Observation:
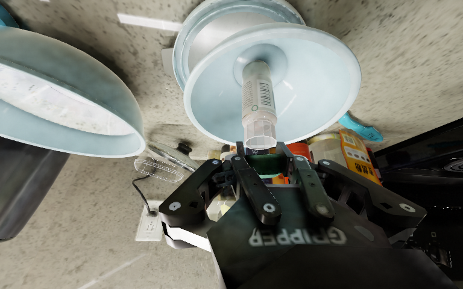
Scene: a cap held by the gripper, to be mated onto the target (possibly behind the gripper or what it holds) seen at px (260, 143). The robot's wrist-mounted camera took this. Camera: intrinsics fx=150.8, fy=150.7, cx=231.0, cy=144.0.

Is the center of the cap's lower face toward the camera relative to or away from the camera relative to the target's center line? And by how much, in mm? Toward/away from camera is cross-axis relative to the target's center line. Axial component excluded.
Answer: Hard to tell from this view: probably between 6.0 mm toward and 5.0 mm away. I'd look again from closer, or from another side.
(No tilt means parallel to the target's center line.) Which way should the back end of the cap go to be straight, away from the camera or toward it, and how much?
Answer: Toward the camera, 22 degrees.
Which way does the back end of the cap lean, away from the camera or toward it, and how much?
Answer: Away from the camera, 22 degrees.
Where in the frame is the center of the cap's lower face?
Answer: (260, 153)
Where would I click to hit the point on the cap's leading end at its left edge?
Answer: (241, 155)
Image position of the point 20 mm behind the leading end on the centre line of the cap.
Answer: (262, 173)
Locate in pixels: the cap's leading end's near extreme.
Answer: (260, 154)
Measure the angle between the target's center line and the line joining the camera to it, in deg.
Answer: 64°
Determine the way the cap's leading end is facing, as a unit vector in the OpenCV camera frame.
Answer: [-0.06, -1.00, 0.07]
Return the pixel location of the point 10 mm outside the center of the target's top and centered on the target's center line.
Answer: (260, 151)
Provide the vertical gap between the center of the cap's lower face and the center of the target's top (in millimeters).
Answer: 12.5 mm
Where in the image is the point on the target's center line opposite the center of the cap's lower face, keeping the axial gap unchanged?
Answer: (260, 154)
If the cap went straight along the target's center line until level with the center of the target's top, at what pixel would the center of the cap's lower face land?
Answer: (260, 143)
